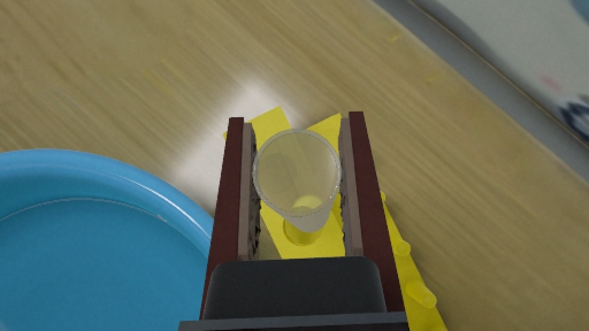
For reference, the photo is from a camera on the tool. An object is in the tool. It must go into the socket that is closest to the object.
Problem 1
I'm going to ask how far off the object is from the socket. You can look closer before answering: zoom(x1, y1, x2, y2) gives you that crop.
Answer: zoom(240, 130, 360, 250)
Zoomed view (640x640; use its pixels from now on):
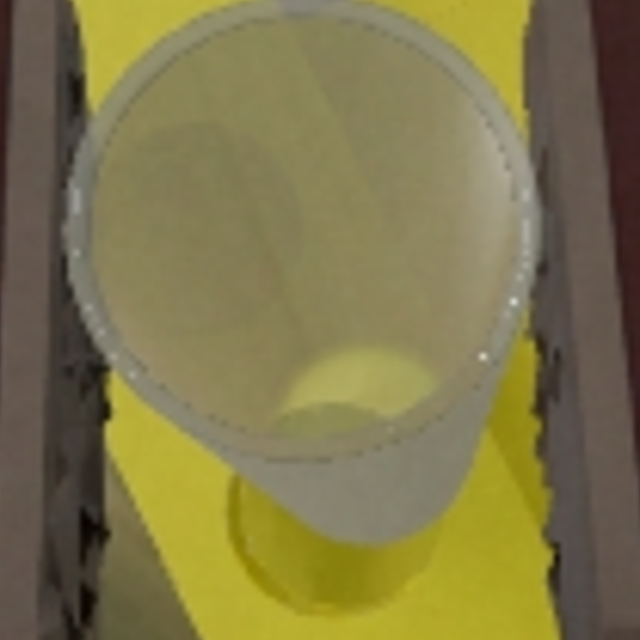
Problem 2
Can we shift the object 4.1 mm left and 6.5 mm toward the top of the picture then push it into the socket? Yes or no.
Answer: No. That move goes the wrong way. Swing the object's rear end 2 deg toward the bottom of the picture, pivoting on its leading end. Shift the object 4.1 mm left and 6.5 mm toward the bottom of the picture. Then guide it straight in.
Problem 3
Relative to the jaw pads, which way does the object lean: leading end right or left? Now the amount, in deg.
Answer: 0 deg
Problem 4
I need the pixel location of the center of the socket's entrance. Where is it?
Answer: (333, 510)
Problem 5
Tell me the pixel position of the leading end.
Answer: (370, 445)
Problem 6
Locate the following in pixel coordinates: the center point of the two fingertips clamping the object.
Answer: (308, 104)
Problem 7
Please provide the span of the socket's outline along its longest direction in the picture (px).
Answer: 218
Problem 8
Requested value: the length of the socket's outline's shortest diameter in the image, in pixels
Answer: 214
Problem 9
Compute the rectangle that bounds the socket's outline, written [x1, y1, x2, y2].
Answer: [225, 402, 442, 619]
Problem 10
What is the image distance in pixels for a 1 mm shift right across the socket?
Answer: 10.0
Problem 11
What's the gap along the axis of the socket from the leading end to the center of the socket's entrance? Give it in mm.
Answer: Unclear from nearly end-on: about 0 to 37 mm. A side view would settle it.
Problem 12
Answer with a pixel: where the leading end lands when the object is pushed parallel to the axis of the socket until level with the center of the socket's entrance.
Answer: (374, 445)
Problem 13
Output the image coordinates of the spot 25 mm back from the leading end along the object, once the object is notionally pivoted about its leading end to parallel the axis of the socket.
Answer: (362, 444)
